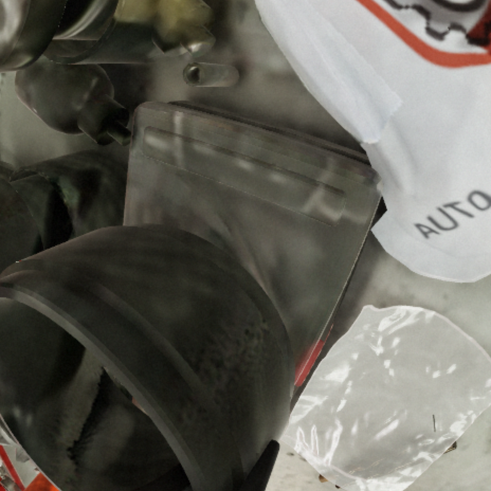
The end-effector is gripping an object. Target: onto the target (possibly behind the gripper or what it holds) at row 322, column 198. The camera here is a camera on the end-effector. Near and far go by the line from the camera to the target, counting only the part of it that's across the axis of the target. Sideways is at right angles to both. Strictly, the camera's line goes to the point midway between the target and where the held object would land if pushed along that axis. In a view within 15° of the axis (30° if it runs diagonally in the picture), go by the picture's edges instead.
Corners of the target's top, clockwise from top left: [133, 109], [374, 186], [240, 462], [112, 379]
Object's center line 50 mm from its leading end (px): [90, 416]
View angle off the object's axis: 49 degrees
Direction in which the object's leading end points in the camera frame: [0.58, -0.31, 0.76]
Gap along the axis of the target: 41.1 mm
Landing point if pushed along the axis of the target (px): [214, 306]
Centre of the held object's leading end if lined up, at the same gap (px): [154, 364]
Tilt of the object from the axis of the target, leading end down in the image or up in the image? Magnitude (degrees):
Down, 1 degree
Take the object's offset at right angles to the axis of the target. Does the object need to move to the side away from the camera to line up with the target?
Yes
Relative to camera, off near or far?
Near
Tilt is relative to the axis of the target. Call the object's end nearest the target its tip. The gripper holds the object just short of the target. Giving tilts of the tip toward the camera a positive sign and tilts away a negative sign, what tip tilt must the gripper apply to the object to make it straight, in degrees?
+3°
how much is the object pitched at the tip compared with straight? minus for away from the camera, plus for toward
-3°
